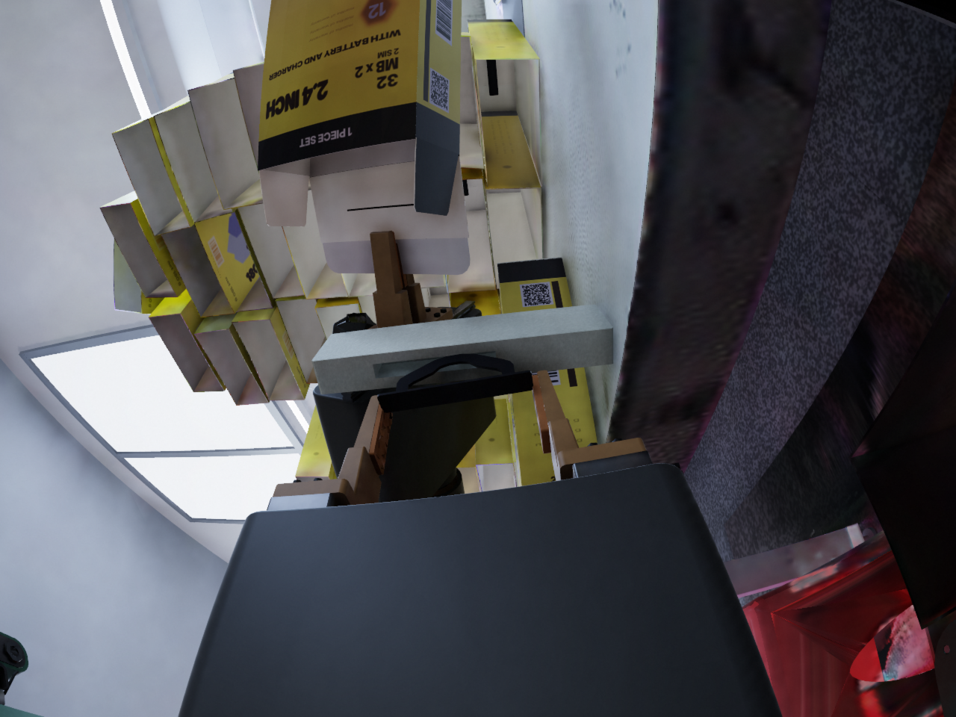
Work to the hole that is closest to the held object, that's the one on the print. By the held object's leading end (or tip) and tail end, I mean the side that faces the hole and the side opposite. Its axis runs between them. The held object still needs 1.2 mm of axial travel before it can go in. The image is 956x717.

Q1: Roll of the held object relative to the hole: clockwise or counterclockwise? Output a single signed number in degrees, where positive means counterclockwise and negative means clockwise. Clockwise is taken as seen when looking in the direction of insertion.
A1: +3
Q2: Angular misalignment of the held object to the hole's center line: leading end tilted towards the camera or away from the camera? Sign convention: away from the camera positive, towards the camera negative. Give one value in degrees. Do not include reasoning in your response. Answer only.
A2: -13
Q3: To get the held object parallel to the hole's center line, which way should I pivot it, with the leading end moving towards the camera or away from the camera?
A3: away
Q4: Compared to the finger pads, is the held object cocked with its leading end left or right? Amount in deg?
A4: 0°
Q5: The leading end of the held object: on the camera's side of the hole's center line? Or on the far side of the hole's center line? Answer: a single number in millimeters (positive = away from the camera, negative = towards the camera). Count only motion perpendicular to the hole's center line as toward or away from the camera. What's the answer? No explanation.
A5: -6.3
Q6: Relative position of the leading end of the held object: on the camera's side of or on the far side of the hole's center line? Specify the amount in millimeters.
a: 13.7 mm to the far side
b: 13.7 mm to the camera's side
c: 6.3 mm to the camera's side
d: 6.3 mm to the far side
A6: c
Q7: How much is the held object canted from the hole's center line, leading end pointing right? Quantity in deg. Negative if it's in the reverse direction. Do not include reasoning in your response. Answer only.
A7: -4
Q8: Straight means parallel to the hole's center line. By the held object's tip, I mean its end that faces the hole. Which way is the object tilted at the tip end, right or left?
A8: Left
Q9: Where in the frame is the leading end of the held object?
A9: [454, 356]
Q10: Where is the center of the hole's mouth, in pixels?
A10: [434, 365]
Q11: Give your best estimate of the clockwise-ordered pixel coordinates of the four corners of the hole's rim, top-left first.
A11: [372, 364], [495, 350], [497, 365], [375, 378]
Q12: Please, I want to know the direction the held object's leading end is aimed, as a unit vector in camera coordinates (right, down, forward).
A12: [-0.04, -0.61, 0.79]
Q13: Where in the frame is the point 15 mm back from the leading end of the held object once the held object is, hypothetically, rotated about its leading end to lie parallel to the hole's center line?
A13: [452, 370]
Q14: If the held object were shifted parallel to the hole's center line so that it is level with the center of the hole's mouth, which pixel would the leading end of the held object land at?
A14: [454, 355]
